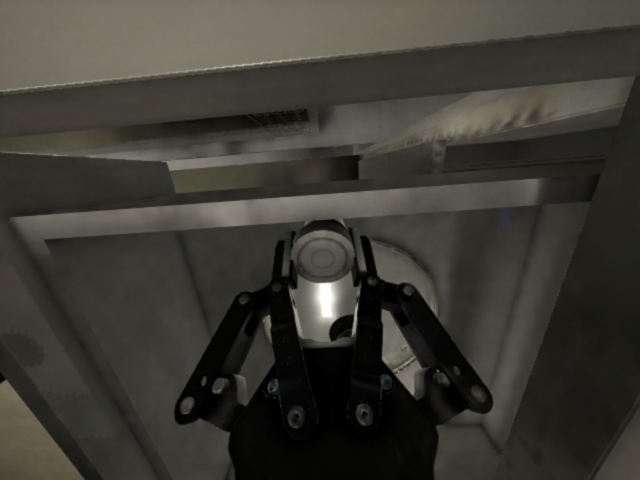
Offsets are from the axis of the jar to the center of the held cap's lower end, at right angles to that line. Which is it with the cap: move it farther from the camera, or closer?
Move it farther from the camera, 5.7 mm.
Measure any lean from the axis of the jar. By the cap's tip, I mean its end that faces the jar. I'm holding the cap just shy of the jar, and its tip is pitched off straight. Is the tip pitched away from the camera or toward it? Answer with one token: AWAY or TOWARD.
TOWARD
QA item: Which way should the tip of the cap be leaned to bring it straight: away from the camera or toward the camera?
The tip should be leaned 12° away from the camera.
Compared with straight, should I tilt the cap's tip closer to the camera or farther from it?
Farther from the camera.
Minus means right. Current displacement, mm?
2.1 mm
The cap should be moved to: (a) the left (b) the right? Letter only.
b
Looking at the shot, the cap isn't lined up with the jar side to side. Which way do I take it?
Right
